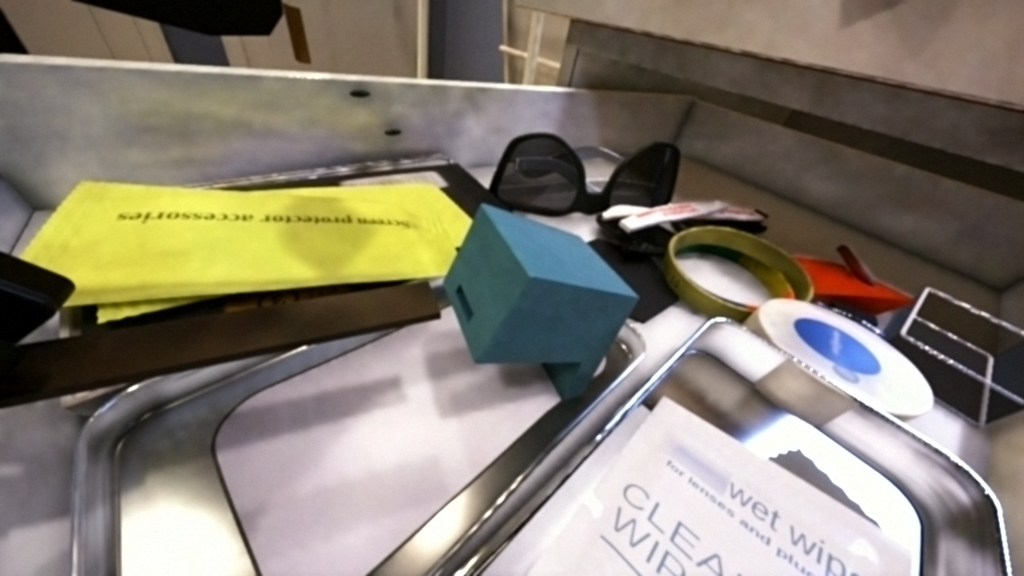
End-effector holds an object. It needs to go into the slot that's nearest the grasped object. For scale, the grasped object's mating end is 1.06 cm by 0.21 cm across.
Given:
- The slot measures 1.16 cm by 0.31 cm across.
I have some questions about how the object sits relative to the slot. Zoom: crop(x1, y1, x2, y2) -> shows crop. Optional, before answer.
crop(210, 160, 510, 460)
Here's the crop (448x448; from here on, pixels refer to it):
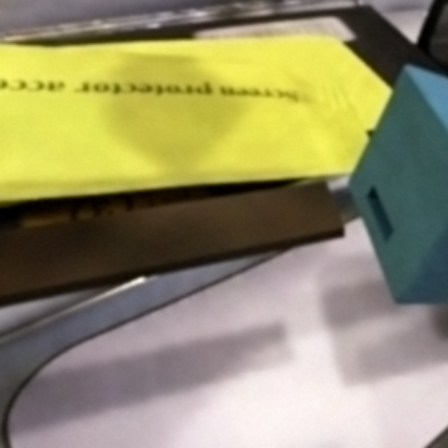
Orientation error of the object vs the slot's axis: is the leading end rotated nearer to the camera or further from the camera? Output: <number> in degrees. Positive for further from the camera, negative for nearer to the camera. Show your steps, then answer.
If it were straight, the object would be seen about 66° from end-on
It's seen about 83° from end-on
Its rear end leans 83 - 66 = 17° further from the camera, so its leading end points nearer to the camera
So: -17
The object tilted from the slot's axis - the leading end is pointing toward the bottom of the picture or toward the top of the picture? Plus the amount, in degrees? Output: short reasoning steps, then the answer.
Leading end at (337, 207)
30 mm back along its center line: (105, 250)
If it were straight, that would be at (92, 179)
The difference has a component of 73.8 px toward the bottom of the picture
At about 8.26 px/mm, that's 73.8 / 8.26 = 8.9 mm
Its rear end leans asin(8.9 / 30) = 17° that way, so its leading end points toward the top of the picture
So: 17° up
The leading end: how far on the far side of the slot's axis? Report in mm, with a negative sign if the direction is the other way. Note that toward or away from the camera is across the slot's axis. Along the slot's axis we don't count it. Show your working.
Leading end at (337, 207), slot at (379, 213)
Gap along the axis ≈ 9.4 mm
Pushed straight in, it lands at (390, 213)
Its miss has a component of 11.5 px nearer to the camera
Scale that way ≈ 2.98 px/mm
Offset = 11.5 / 2.98 = 3.9 mm
So: -3.9
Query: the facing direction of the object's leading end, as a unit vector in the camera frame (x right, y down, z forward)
[0.92, -0.17, 0.35]
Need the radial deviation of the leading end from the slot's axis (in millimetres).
3.8
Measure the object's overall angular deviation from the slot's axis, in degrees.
24
